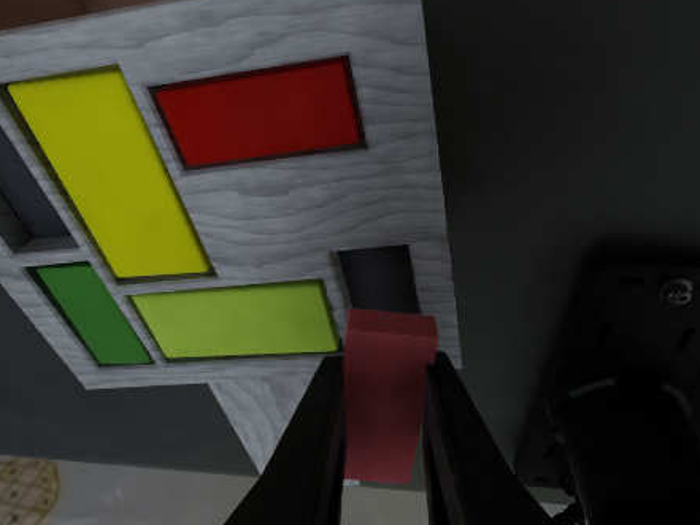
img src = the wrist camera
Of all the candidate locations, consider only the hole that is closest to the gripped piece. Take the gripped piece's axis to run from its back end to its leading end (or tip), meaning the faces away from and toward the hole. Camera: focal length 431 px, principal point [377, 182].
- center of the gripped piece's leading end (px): [380, 386]
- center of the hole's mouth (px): [381, 311]
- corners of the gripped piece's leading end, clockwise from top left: [348, 306], [435, 314], [408, 456], [332, 450]
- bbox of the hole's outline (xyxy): [326, 244, 429, 365]
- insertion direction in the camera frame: [0.06, -0.51, 0.86]
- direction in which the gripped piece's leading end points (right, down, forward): [0.00, -0.34, 0.94]
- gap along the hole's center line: 25.0 mm
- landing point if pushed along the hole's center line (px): [385, 306]

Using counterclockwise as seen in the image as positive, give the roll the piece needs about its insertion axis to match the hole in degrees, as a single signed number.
16

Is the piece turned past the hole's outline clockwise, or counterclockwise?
clockwise

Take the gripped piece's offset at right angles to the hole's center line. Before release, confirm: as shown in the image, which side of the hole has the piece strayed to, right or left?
Right

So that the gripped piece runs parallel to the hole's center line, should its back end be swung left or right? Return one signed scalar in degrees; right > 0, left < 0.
-3

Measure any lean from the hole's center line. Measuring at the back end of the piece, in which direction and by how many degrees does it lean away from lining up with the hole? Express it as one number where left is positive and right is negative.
-3°

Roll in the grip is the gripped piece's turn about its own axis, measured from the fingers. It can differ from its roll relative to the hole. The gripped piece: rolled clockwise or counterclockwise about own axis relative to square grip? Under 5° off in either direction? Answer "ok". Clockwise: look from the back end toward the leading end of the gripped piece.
clockwise

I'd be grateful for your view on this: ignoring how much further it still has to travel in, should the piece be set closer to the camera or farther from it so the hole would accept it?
farther

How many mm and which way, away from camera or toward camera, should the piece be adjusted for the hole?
1.9 mm away from the camera.

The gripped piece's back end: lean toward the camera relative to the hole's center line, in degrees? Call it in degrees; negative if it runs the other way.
11

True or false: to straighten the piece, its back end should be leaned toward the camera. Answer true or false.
false
